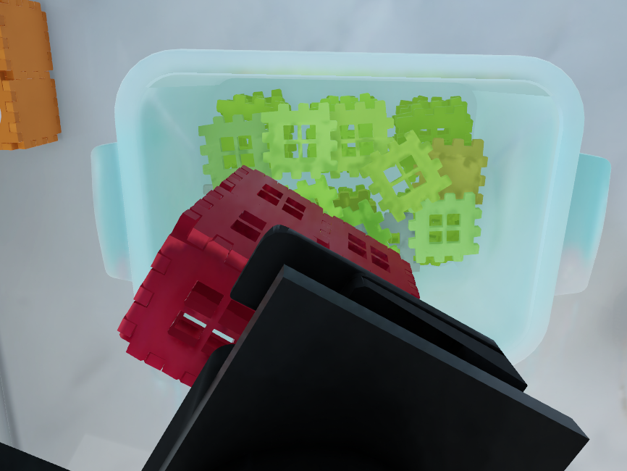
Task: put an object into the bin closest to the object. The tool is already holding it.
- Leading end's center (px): (303, 251)
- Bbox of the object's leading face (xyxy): [200, 162, 408, 332]
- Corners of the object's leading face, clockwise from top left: (245, 162), (408, 258), (356, 332), (200, 243)
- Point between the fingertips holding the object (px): (296, 319)
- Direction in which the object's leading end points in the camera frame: [0.06, -0.27, 0.96]
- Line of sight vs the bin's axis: 19°
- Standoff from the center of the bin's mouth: 4.3 mm
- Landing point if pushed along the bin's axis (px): (304, 248)
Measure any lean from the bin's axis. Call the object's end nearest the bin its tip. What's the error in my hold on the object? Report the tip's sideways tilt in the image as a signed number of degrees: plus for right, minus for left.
2°
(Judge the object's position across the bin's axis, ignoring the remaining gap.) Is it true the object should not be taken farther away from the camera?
Yes
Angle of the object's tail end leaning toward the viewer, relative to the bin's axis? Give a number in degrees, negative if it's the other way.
1
